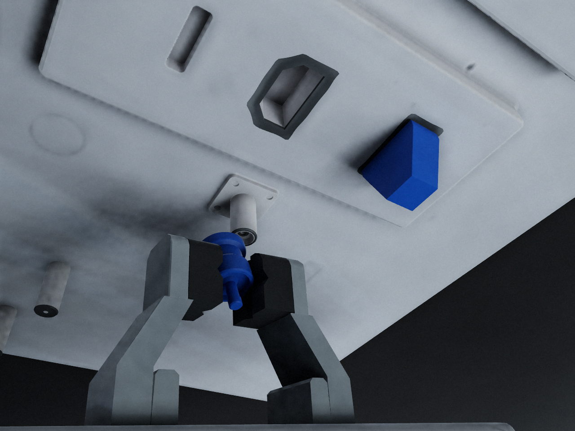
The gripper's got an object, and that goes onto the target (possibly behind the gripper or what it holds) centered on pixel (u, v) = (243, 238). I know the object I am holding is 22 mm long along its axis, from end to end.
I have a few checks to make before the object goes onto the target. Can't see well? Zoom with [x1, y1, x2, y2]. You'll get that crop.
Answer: [130, 200, 270, 340]
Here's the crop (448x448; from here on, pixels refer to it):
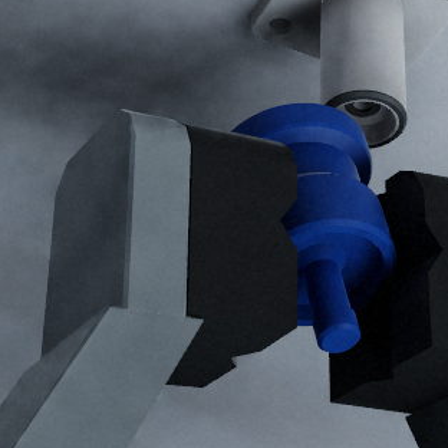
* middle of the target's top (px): [363, 123]
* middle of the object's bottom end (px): [289, 158]
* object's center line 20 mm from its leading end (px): [334, 321]
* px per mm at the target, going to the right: 10.5
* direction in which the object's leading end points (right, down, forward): [-0.29, -0.64, 0.72]
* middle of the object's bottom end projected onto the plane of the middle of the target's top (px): [290, 124]
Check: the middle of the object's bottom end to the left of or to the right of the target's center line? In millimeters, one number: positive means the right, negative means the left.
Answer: -6.9
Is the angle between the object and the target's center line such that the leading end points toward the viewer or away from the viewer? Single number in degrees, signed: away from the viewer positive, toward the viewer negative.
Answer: +7
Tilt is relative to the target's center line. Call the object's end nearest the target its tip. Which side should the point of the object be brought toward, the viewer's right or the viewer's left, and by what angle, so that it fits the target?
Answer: The viewer's right, 12°
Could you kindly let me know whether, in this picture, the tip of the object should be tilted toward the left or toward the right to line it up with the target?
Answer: The tip should be tilted toward the right.
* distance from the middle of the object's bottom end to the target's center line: 6.9 mm
